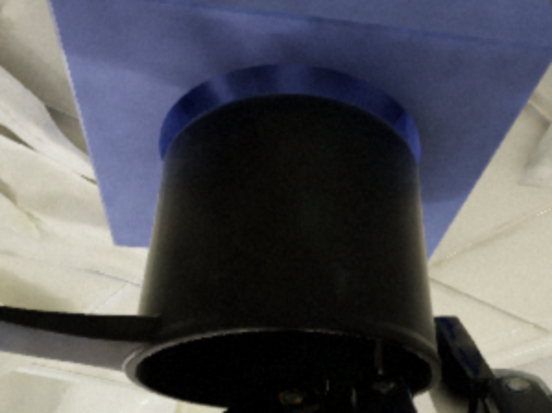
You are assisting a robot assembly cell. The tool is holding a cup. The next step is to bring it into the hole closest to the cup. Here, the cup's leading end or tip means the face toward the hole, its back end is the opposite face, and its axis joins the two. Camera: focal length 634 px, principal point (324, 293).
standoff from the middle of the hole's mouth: 3 mm
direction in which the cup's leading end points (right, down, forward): [-0.02, -0.92, 0.40]
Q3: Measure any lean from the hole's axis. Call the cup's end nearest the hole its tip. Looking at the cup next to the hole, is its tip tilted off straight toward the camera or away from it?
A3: Its tip is tilted off toward the camera.
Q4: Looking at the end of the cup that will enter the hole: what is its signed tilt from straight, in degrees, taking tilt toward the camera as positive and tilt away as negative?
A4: 3°
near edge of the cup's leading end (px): (293, 86)
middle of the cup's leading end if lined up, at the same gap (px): (291, 171)
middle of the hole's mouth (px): (291, 162)
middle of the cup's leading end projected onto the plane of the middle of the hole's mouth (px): (291, 160)
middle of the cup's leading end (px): (291, 169)
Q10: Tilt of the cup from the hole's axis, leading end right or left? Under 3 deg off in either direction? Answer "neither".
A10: neither
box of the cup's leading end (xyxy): [170, 88, 410, 227]
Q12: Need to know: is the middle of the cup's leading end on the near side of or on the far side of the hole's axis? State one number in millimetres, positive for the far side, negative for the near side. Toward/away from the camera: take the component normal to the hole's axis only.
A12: -1
